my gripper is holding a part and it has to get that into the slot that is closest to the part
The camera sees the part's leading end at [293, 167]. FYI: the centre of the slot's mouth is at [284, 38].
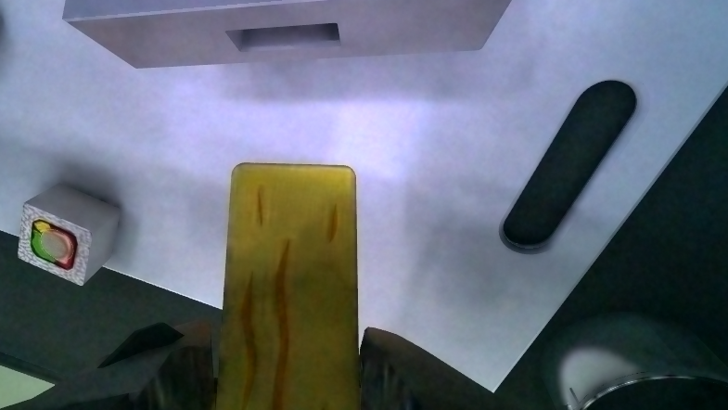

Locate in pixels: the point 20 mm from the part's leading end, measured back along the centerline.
[291, 263]
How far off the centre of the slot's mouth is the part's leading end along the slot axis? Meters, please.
0.0316 m
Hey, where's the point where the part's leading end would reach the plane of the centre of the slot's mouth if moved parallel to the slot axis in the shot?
[298, 35]
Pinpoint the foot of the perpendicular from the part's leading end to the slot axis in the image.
[278, 168]
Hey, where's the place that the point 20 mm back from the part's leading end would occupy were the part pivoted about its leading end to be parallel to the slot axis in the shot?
[290, 263]
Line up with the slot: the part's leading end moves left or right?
Left
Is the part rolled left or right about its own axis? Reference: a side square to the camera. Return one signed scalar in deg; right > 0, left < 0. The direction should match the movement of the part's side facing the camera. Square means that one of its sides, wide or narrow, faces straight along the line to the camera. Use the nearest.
2
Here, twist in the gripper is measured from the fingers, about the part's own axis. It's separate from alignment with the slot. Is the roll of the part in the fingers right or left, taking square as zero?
Right
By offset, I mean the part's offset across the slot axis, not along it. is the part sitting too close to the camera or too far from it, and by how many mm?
too close to the camera, 1.9 mm
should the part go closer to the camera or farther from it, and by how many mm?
farther from the camera, 1.9 mm
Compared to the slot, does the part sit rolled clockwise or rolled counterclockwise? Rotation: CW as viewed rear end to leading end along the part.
Clockwise
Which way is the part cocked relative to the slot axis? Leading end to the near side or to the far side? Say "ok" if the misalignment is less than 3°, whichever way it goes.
ok
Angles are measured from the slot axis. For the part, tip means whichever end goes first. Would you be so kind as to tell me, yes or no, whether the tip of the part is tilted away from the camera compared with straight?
Yes
